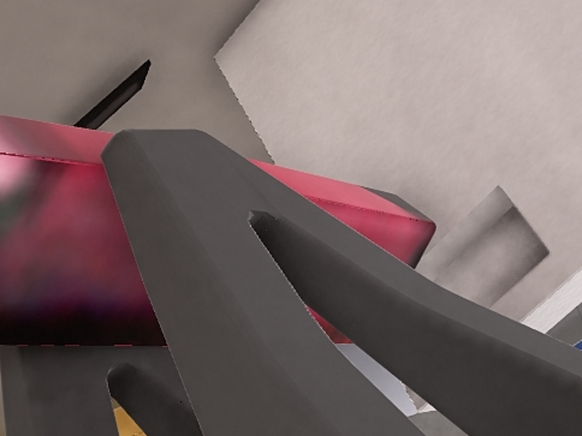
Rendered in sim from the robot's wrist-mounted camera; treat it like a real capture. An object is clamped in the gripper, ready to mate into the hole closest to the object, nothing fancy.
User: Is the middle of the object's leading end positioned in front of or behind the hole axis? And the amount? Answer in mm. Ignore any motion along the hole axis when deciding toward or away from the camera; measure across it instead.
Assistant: 4.3 mm behind
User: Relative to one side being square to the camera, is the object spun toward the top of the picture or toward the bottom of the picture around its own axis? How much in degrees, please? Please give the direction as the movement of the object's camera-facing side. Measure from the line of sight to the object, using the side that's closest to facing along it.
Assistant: 29° down
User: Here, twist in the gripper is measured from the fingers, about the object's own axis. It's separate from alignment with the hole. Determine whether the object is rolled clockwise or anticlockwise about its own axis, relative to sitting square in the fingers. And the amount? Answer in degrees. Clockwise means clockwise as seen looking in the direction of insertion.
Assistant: 18° anticlockwise
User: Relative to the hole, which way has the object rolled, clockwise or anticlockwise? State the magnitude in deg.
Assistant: 19° anticlockwise
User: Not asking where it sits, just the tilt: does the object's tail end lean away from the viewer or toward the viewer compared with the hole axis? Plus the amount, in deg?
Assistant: 0°
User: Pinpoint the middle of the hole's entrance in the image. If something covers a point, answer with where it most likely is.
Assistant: (468, 269)
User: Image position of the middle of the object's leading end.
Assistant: (388, 268)
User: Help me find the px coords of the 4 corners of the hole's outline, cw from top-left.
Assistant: (394, 284), (499, 183), (550, 252), (437, 354)
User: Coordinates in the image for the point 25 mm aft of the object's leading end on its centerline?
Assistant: (285, 260)
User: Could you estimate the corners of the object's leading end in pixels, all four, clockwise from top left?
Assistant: (399, 194), (442, 224), (377, 343), (338, 309)
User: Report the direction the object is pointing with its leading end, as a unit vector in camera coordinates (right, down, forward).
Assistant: [0.58, 0.18, 0.79]
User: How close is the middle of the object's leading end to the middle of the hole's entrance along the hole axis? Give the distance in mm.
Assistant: 18.1 mm
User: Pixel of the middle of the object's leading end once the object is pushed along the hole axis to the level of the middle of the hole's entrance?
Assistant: (447, 272)
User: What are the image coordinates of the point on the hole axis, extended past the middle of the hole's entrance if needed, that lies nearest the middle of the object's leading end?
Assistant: (410, 265)
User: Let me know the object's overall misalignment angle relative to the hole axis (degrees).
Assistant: 0
